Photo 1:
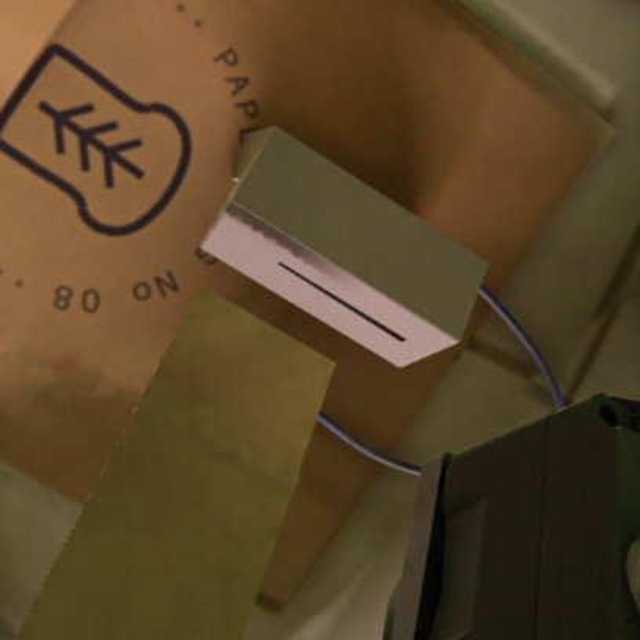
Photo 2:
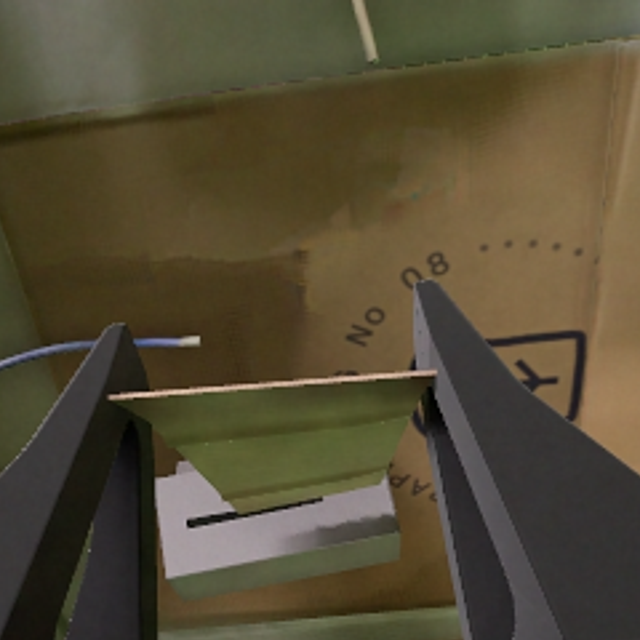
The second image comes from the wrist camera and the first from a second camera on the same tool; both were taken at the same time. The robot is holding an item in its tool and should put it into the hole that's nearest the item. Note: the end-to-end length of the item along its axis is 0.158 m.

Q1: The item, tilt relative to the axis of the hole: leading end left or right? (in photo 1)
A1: left

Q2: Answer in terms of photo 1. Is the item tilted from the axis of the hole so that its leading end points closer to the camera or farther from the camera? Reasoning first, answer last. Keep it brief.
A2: If it were straight, the item would be seen about 68° from end-on
It's seen about 53° from end-on
Its back end leans 68 - 53 = 15° closer to the camera, so its leading end points farther from the camera
=> farther

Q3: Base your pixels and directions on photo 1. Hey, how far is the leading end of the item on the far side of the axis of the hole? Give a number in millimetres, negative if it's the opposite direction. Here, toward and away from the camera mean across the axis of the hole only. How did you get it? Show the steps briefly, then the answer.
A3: Photo 1: leading end at x=268, y=324, hole at x=342, y=302
Photo 2: leading end at x=309, y=498, hole at x=254, y=510
Let g be the gap along the axis, d the offset away from photo 1's camera, and s the offset to the right in photo 1
s ≈ -16.7 mm
In photo 1 it looks 14.3 mm out along the axis: 0.9 g + 0.44 d + 0.02 s = 14.3
In photo 2 it looks -2.5 mm out along the axis: 0.38 g + 0.93 d - 0.05 s = -2.5
Solving: g = 22.5 mm, d = -12.8 mm
=> -12.8
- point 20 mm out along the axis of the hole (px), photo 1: x=317, y=357
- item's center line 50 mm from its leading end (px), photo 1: x=204, y=478
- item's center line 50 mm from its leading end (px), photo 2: x=303, y=478
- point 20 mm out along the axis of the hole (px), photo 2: x=246, y=488
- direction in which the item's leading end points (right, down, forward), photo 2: [0.12, 0.09, 0.99]
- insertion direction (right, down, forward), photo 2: [0.16, 0.35, 0.92]
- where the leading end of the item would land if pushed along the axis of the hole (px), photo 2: x=314, y=523
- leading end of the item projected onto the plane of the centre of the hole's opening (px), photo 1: x=300, y=262
